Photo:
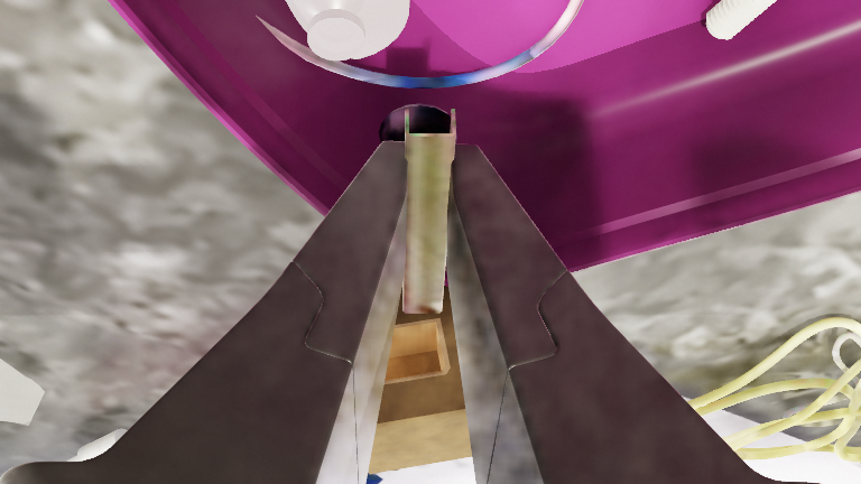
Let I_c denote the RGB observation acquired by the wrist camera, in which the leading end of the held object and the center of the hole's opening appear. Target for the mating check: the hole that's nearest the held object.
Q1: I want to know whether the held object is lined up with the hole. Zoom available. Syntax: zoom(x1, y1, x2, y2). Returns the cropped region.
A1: zoom(260, 150, 530, 420)
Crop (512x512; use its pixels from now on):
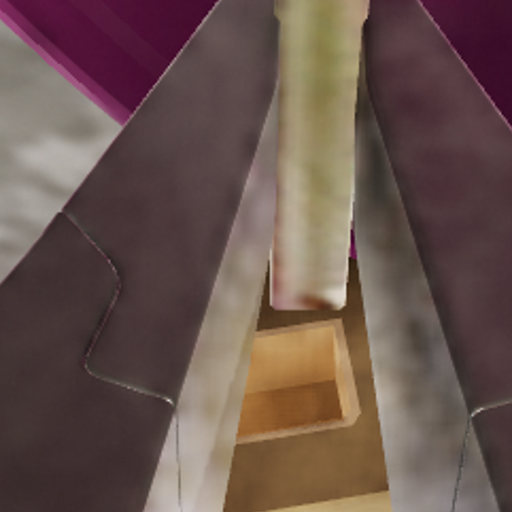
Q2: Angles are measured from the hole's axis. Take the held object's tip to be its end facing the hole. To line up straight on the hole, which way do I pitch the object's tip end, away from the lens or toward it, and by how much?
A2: Toward the lens, 2°
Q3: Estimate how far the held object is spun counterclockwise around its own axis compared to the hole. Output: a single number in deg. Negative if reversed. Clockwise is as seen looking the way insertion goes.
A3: -9
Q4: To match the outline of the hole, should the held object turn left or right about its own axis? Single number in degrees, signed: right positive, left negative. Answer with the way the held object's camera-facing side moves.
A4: 9
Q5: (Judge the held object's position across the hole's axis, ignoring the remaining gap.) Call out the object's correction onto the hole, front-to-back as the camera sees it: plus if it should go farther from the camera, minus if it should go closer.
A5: -5.7 mm
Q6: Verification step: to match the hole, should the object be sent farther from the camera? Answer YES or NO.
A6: NO
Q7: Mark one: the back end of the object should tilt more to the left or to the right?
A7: left
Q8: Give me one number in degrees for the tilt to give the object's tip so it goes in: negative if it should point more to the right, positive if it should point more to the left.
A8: -3°
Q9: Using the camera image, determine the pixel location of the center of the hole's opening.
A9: (279, 381)
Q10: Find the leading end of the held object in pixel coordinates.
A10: (307, 286)
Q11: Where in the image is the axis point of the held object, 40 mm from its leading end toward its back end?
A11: (319, 20)
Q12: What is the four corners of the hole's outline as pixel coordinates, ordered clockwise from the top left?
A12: (207, 345), (333, 325), (352, 418), (222, 439)
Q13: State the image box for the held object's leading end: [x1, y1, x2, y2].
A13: [270, 263, 345, 309]
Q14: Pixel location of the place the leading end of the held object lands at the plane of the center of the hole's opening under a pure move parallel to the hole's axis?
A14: (309, 328)
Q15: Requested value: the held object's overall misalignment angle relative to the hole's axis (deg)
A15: 4°
